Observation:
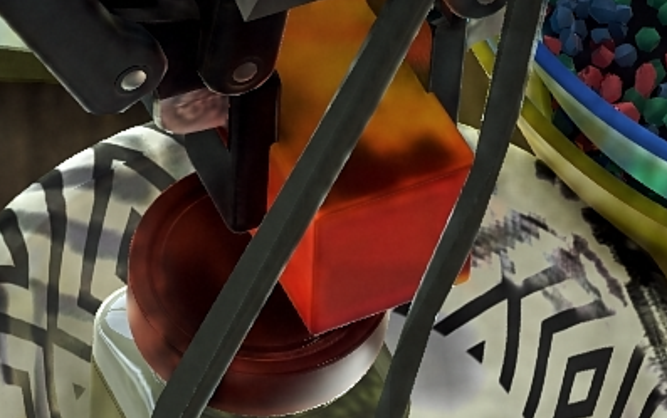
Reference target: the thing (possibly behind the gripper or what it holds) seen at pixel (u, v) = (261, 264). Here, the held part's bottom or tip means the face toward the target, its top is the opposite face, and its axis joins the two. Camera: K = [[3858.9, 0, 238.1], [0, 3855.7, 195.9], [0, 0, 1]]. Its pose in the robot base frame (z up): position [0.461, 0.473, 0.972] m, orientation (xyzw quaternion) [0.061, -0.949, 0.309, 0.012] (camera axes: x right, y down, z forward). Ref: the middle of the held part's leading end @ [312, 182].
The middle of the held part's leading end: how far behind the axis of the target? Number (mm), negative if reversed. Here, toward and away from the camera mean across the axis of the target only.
11.8
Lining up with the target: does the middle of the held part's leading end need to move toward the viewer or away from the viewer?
toward
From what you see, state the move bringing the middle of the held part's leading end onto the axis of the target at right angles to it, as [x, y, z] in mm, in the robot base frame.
[6.5, 11.8, 0.0]
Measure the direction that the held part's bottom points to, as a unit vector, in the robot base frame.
[-0.06, 0.07, -1.00]
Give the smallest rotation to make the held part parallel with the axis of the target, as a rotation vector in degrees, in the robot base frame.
[-4, -3, 0]
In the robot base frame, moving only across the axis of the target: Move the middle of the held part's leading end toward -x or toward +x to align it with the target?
+x
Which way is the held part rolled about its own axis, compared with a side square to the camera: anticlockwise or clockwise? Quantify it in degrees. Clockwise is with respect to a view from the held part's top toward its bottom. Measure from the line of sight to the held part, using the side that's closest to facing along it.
27° anticlockwise
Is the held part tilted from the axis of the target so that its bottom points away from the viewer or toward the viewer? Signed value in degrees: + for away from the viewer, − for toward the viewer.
-4
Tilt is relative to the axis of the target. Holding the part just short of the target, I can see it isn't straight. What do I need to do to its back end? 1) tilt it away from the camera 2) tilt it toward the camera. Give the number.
2
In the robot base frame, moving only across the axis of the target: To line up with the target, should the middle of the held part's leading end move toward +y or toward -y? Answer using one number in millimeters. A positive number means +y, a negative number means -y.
11.8
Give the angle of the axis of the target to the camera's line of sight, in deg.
35
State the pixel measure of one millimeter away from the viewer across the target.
5.0
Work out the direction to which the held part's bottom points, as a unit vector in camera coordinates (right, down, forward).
[-0.01, 0.65, 0.76]
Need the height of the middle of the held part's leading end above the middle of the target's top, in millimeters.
8.2
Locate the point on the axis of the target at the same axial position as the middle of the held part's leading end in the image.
[265, 235]
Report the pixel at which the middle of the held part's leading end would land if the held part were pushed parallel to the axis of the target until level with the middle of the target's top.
[308, 211]
